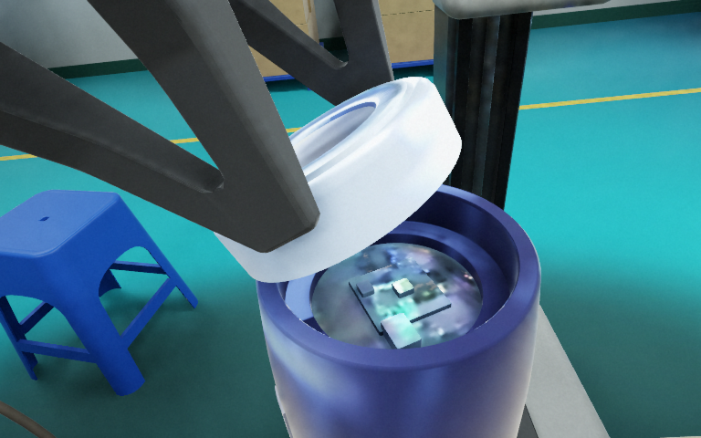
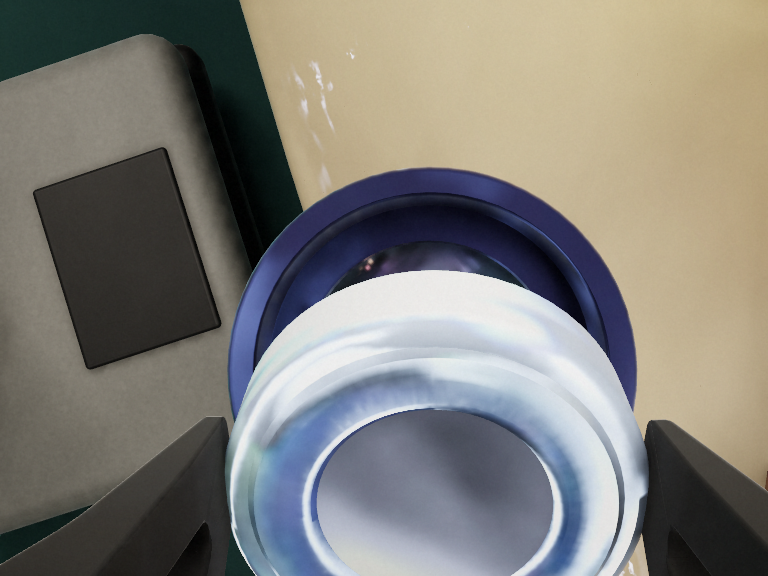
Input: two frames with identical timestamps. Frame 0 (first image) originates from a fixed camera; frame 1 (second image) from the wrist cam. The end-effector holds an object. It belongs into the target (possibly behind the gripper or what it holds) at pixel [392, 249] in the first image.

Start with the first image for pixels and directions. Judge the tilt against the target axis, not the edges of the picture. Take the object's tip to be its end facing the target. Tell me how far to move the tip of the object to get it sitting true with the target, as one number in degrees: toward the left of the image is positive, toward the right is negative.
26°
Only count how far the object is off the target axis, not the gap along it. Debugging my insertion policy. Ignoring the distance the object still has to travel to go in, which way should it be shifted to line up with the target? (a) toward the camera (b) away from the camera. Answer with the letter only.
a
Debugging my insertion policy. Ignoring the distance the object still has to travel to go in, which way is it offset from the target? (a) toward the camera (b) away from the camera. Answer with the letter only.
b
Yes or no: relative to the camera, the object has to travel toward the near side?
Yes
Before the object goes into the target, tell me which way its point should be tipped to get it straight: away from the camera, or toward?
Away
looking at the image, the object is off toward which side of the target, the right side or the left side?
the left side
